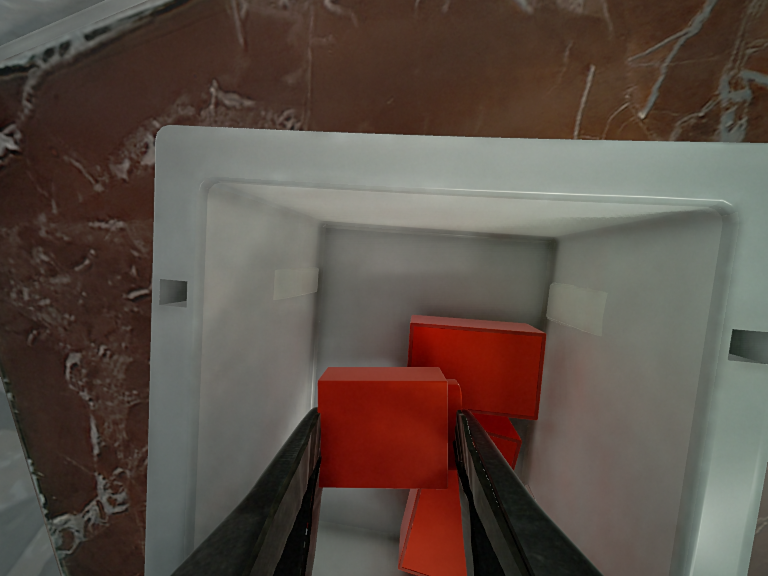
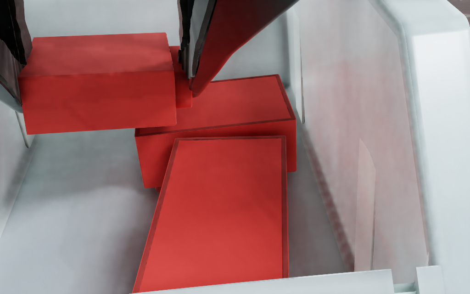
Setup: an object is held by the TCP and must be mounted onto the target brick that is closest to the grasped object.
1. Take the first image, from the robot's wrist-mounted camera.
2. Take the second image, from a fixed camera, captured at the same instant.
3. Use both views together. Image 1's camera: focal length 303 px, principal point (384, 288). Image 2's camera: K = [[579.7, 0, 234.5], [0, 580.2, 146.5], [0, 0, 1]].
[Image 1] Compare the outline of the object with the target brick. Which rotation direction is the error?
Counterclockwise

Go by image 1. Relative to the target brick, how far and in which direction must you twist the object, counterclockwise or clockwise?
Twist it 4° clockwise.

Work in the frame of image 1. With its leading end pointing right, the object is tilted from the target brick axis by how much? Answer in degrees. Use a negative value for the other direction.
-5

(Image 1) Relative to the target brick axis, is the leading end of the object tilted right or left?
Left

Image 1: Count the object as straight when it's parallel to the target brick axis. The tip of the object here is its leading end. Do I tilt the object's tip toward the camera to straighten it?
Yes.

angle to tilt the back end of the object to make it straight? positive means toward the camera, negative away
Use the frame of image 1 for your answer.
-3°

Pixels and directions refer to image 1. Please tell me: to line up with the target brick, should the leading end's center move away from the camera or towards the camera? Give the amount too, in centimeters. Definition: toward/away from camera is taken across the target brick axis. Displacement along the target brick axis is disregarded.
Towards, 0.9 cm

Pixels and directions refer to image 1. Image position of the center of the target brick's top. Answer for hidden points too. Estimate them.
(473, 370)

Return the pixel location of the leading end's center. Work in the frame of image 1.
(383, 412)

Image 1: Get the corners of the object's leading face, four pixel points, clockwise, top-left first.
(328, 366), (439, 366), (439, 459), (329, 457)

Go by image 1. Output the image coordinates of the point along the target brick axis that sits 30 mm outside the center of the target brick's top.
(493, 409)

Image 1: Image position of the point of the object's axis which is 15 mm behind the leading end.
(382, 433)

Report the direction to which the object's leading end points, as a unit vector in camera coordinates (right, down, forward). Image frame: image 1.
[0.03, -0.01, 1.00]

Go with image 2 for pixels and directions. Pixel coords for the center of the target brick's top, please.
(212, 102)

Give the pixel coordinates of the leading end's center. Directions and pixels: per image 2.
(104, 105)

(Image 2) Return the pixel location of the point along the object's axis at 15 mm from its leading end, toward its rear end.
(99, 55)

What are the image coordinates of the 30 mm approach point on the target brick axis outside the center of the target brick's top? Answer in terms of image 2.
(203, 11)

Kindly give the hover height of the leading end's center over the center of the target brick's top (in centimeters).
1.0 cm

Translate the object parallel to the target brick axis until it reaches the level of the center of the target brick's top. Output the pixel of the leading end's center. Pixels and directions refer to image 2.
(111, 136)

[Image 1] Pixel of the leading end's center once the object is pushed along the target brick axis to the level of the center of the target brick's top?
(386, 399)
